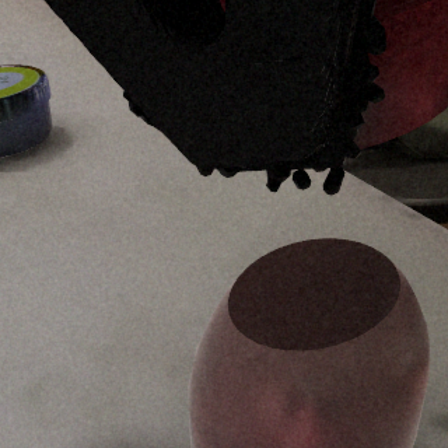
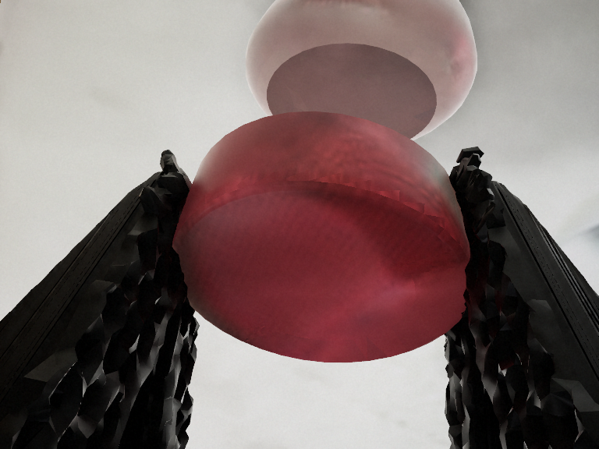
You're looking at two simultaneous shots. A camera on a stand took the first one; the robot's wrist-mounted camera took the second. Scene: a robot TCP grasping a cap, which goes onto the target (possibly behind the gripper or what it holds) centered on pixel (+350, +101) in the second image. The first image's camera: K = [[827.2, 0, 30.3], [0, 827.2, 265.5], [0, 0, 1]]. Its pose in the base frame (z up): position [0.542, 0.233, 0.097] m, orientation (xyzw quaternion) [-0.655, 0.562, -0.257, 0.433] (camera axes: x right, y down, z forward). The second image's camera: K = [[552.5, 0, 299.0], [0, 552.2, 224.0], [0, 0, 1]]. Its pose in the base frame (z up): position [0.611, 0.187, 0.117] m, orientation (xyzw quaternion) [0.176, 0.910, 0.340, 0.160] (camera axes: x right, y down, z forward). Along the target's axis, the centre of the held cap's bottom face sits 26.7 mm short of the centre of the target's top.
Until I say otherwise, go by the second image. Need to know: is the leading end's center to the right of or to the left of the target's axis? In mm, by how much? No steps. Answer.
0.4 mm left

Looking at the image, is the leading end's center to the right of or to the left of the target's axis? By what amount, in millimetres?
0.4 mm left

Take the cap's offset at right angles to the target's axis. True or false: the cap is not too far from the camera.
False

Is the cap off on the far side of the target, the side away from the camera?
Yes

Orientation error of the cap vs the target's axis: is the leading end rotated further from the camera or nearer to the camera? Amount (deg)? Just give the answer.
2° further

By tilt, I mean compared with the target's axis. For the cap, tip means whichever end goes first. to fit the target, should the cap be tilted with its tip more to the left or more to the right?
right

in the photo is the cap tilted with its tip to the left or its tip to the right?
left
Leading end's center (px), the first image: (313, 90)
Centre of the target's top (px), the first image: (312, 290)
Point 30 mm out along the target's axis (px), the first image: (316, 64)
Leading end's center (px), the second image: (324, 210)
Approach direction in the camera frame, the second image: [0.17, -0.68, 0.72]
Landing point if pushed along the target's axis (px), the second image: (346, 104)
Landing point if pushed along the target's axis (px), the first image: (309, 287)

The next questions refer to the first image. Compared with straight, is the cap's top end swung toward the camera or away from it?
The top end is swung toward the camera.

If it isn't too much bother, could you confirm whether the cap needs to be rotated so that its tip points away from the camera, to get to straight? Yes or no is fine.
No
